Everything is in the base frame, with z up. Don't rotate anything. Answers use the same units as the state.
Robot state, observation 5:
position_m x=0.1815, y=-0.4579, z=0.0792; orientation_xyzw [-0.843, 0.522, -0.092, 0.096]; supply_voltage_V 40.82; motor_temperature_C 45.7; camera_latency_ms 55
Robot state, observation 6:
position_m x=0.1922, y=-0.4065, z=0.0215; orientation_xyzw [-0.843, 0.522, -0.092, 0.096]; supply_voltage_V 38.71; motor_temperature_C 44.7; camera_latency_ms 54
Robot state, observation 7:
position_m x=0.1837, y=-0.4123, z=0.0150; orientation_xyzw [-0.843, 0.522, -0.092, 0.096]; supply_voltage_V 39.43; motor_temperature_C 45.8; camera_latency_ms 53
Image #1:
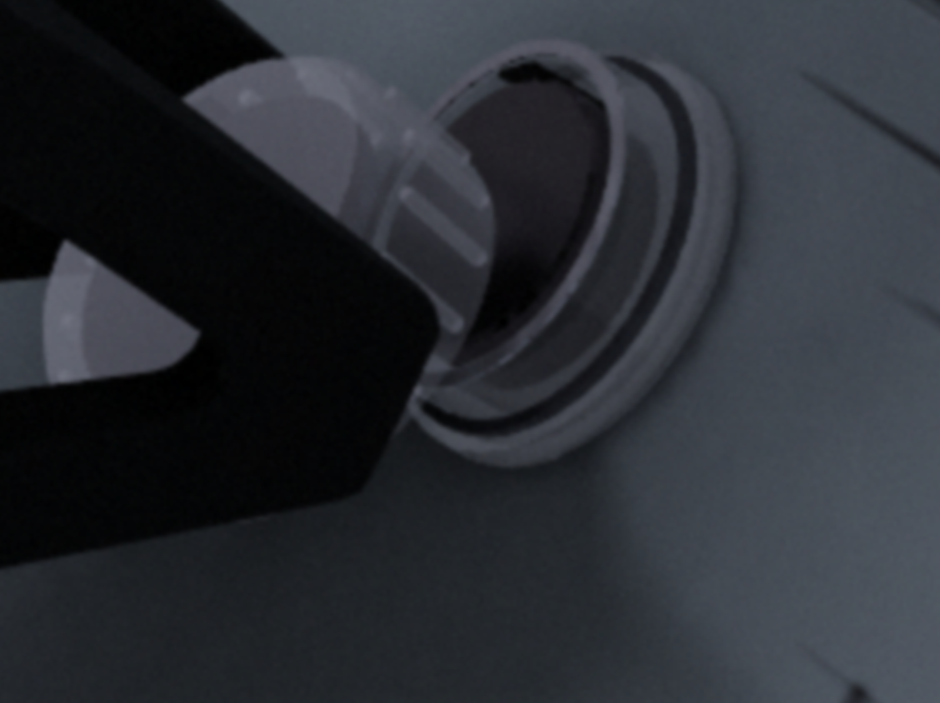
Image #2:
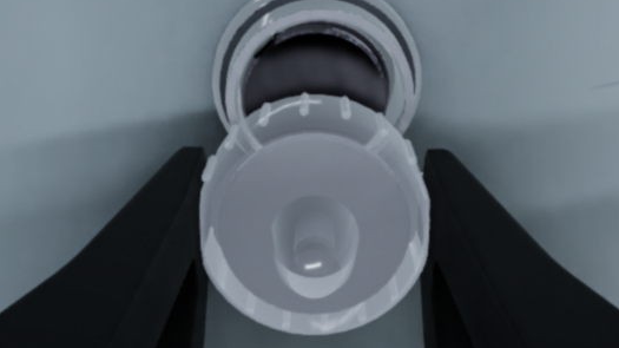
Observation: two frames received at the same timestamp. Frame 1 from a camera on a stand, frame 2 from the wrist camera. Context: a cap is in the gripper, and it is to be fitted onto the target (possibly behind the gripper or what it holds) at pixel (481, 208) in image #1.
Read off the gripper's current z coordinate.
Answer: 0.0150 m
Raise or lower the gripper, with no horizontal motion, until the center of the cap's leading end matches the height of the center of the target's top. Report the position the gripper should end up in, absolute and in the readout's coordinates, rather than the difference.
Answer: x=0.1837, y=-0.4123, z=0.0113
